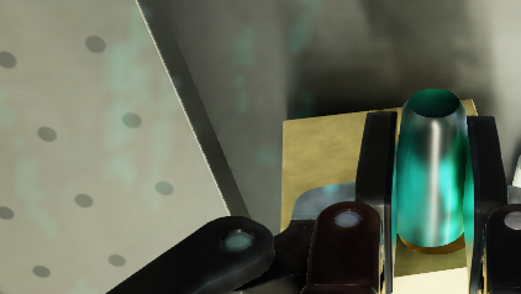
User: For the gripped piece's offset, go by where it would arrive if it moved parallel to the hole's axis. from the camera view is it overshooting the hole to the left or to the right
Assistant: to the left

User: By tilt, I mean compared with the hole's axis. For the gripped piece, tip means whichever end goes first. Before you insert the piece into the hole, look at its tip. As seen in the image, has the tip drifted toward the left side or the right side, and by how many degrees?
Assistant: The left side, 2 degrees
